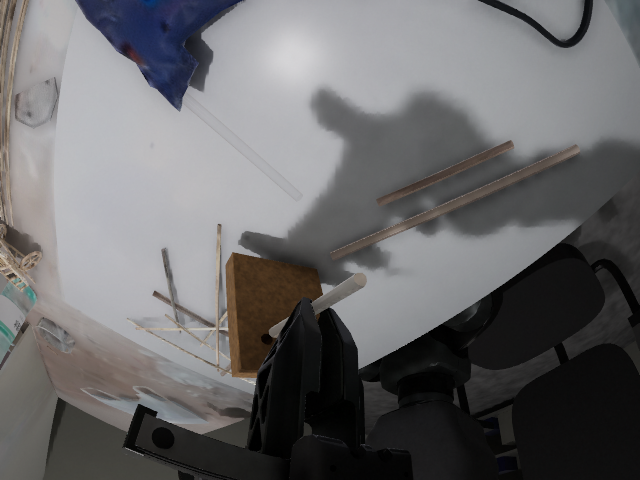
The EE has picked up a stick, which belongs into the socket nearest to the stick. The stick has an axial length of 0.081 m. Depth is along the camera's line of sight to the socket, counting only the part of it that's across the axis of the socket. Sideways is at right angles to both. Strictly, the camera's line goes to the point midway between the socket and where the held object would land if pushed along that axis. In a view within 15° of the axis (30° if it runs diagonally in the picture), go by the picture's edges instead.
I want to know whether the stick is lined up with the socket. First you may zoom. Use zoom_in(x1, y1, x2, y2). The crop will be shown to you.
zoom_in(230, 300, 330, 400)
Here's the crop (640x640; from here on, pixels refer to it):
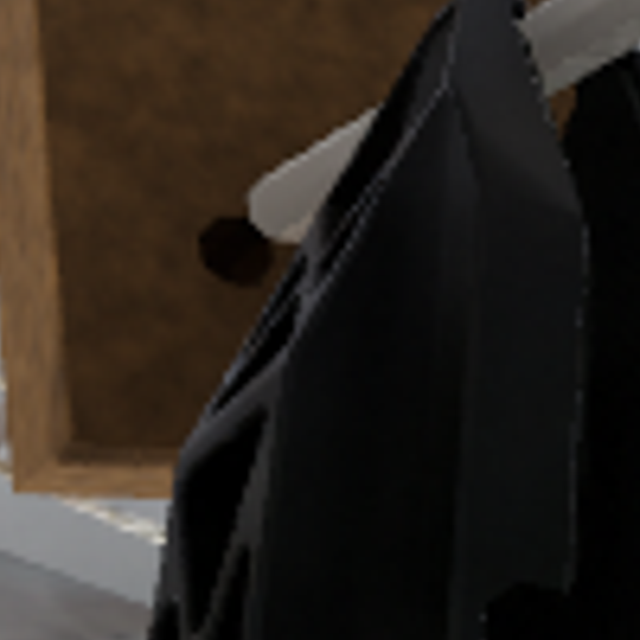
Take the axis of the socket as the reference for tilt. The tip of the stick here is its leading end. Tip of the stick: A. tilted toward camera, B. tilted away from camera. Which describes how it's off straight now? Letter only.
B
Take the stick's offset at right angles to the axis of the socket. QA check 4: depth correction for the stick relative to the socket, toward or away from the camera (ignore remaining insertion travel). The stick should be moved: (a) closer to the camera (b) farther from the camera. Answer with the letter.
b
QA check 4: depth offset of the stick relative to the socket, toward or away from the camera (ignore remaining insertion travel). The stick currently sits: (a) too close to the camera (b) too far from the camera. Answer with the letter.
a
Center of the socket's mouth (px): (237, 250)
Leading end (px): (281, 207)
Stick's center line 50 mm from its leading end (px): (568, 38)
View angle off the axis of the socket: 34°
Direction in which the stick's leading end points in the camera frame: [-0.53, 0.47, 0.71]
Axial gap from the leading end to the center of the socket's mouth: 17.5 mm
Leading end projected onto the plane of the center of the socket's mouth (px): (207, 279)
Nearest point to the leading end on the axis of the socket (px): (312, 176)
